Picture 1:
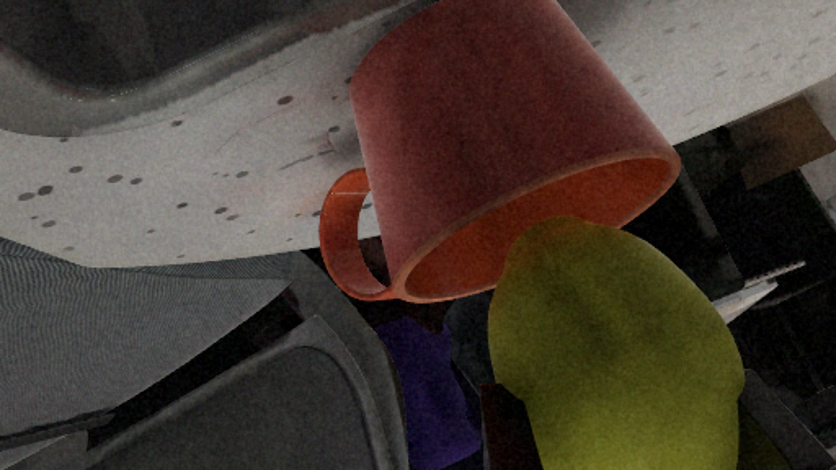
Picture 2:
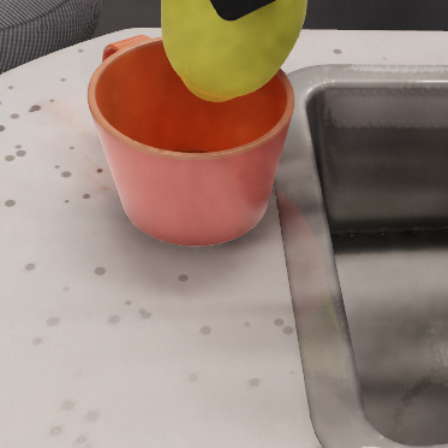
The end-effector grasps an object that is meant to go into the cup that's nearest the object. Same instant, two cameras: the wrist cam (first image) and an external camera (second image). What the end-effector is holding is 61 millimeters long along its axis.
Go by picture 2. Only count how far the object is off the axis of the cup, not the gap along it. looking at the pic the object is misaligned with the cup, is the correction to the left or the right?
to the left

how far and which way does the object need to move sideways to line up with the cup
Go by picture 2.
4.5 mm left

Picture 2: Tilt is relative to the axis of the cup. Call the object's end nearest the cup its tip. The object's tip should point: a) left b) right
b
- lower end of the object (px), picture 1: [540, 231]
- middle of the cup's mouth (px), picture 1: [538, 234]
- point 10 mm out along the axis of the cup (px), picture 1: [561, 282]
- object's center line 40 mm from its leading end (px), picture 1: [644, 426]
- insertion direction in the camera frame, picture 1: [-0.38, -0.88, 0.30]
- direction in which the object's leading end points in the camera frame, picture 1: [-0.36, -0.79, 0.49]
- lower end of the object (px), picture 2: [209, 90]
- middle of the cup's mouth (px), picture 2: [193, 91]
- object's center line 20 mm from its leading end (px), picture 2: [223, 34]
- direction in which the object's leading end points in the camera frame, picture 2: [-0.36, 0.65, 0.67]
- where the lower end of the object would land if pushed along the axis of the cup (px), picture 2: [209, 92]
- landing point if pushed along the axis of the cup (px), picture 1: [538, 228]
